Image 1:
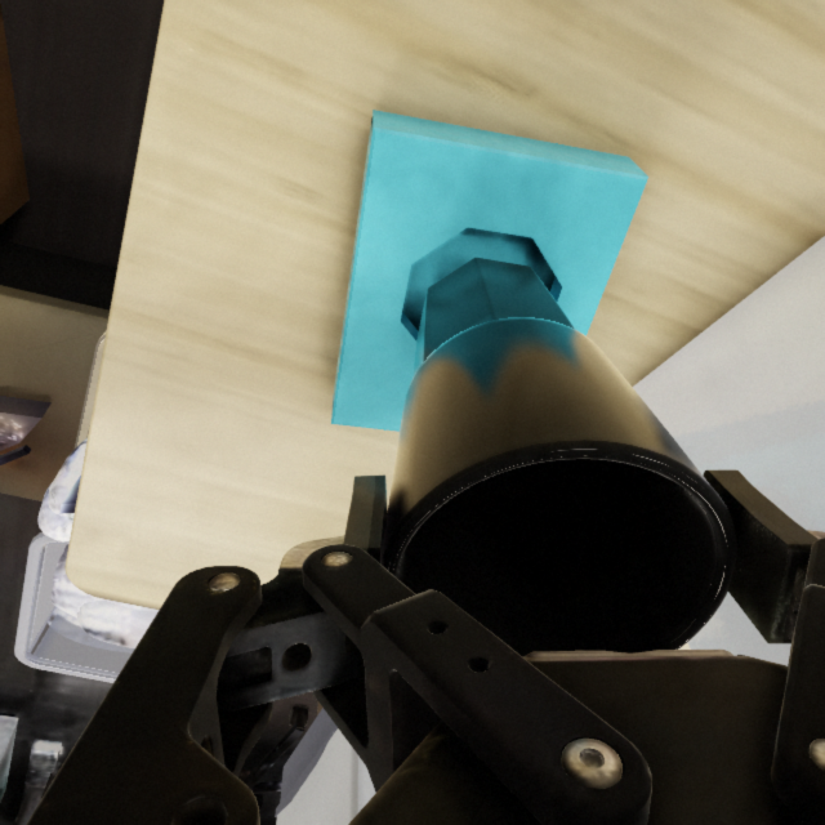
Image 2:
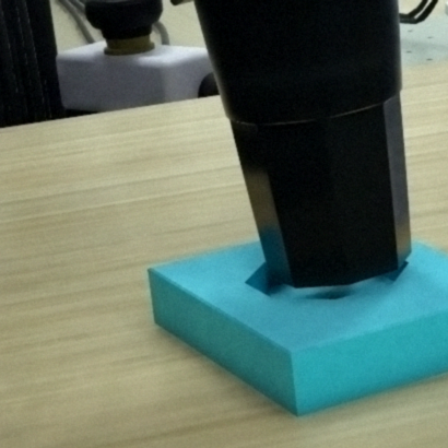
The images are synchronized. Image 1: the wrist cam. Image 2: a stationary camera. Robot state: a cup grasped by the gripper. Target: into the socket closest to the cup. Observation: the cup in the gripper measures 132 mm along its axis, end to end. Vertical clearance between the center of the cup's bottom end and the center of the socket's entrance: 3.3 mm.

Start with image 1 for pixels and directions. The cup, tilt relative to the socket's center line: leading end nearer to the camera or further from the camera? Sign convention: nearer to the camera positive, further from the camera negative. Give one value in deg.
-4

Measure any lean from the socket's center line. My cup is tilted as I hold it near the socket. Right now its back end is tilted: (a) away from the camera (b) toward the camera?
b

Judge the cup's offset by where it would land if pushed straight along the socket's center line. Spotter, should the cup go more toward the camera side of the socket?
Yes

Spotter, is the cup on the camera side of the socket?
No

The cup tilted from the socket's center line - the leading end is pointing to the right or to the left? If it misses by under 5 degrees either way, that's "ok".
ok

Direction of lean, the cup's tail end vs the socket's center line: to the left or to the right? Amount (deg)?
0 degrees
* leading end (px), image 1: (486, 323)
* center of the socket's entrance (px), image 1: (480, 304)
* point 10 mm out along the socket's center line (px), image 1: (484, 317)
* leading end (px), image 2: (341, 265)
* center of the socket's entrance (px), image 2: (327, 272)
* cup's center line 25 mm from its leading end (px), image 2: (330, 201)
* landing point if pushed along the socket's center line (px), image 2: (342, 274)
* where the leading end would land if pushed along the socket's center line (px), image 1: (485, 318)

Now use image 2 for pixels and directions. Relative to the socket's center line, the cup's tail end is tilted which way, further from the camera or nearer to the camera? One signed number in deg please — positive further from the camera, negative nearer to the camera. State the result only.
2

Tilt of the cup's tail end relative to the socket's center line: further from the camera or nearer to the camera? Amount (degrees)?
2 degrees further
